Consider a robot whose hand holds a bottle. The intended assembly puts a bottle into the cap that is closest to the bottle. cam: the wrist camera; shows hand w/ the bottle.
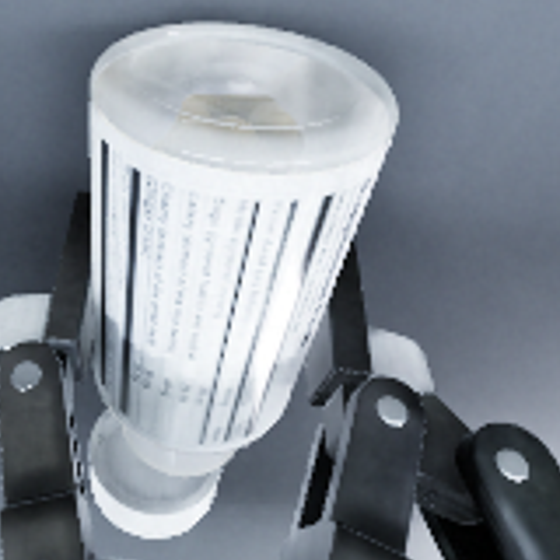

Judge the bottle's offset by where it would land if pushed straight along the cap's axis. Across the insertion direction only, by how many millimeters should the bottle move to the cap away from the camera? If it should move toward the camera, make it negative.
-2.3 mm

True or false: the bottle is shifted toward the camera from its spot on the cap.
False

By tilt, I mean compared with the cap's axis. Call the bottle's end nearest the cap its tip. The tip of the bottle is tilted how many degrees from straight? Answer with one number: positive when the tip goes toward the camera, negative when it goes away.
-4°

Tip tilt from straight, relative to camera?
4° away from the camera.

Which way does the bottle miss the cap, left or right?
right

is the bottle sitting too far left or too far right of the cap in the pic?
too far right

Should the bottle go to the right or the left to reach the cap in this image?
The left
